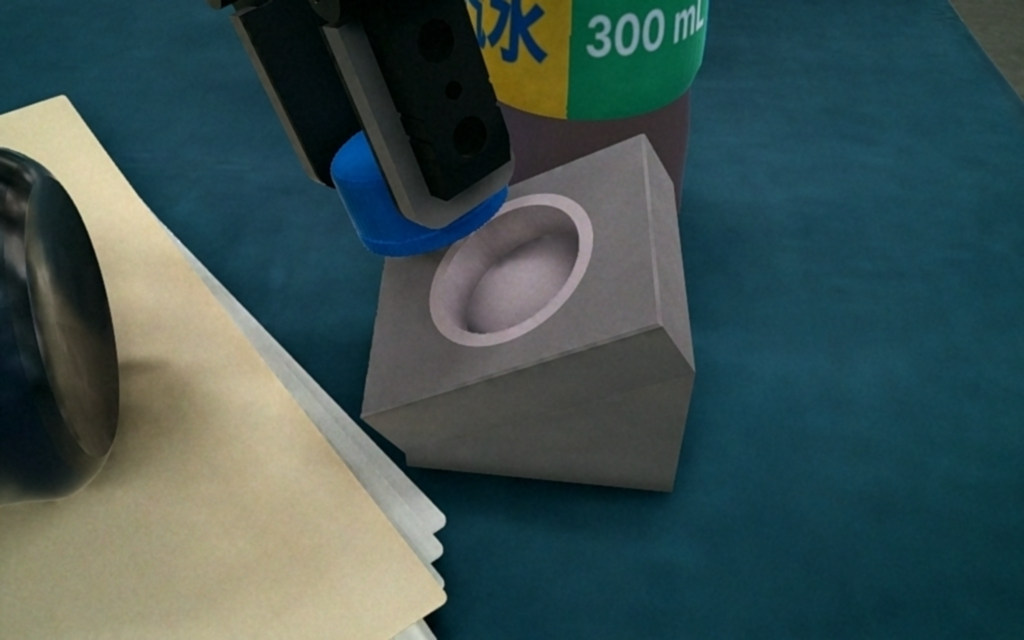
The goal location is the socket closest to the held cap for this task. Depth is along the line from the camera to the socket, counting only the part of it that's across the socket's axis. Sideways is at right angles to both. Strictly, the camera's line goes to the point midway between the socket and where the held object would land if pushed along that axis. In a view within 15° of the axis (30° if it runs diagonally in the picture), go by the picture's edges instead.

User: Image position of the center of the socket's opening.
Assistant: [508, 266]
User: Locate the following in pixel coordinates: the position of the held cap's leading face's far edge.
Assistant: [410, 186]
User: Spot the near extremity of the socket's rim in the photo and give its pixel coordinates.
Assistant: [544, 307]
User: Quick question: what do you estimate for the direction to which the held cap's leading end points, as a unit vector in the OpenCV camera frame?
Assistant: [0.31, 0.77, 0.56]
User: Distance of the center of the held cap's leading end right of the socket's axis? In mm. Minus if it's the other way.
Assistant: -3.9
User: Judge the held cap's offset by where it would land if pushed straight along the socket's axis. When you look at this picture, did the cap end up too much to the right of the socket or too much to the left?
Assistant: left
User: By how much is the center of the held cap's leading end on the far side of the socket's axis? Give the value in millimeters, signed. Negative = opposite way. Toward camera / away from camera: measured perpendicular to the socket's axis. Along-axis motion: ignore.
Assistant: 9.7
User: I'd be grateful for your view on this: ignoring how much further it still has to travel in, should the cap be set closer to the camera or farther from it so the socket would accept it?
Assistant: closer
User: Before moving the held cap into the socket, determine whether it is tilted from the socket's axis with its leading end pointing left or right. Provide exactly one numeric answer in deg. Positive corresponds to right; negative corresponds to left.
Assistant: -16
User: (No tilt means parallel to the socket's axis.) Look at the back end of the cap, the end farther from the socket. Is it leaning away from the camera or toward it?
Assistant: Away
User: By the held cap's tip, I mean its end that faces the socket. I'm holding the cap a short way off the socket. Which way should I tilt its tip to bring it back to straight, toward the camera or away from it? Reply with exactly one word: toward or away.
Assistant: away
